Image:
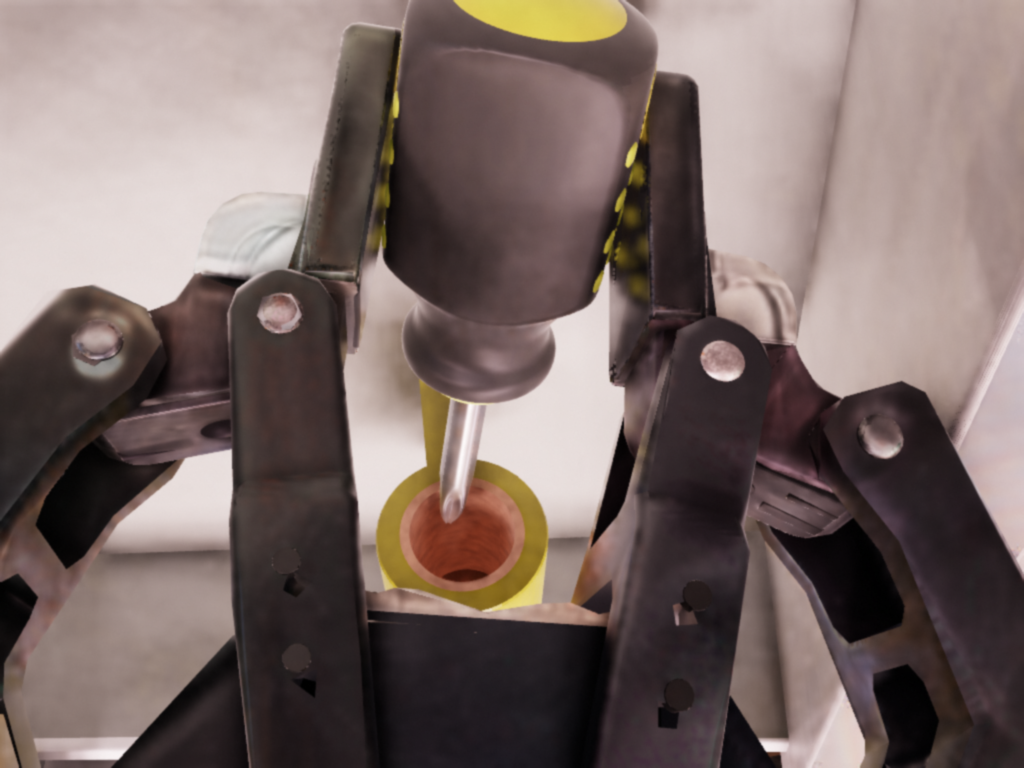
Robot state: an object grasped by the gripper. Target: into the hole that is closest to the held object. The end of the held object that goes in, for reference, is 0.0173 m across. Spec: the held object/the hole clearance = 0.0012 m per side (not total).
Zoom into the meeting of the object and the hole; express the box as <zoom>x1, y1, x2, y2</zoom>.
<zoom>250, 210, 700, 660</zoom>
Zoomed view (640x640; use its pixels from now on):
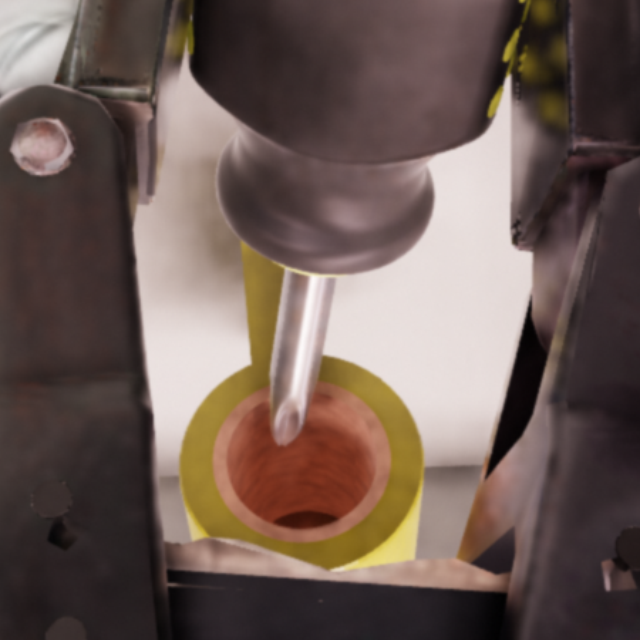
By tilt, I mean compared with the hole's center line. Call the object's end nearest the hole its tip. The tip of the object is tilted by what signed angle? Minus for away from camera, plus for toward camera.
+12°
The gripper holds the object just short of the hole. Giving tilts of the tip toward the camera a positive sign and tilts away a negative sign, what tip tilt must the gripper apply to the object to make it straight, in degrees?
-12°
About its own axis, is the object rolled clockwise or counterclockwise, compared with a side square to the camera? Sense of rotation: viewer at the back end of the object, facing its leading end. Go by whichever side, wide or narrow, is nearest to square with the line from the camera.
Counterclockwise
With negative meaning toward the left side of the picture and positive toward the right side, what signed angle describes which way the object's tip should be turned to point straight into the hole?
+9°
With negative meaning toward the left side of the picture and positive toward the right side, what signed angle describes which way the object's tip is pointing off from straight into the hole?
-9°
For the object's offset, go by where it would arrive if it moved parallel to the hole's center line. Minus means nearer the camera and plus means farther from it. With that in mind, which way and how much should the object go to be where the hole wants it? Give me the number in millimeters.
-2.3 mm
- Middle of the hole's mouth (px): [301, 458]
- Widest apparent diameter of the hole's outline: 150 px
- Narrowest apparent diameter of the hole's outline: 136 px
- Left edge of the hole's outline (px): [226, 463]
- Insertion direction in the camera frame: [-0.02, 0.56, 0.83]
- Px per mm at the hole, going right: 7.7
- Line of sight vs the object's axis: 39°
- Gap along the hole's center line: 0.5 mm
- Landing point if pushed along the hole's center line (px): [282, 443]
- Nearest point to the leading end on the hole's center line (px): [301, 456]
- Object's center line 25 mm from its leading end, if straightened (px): [274, 346]
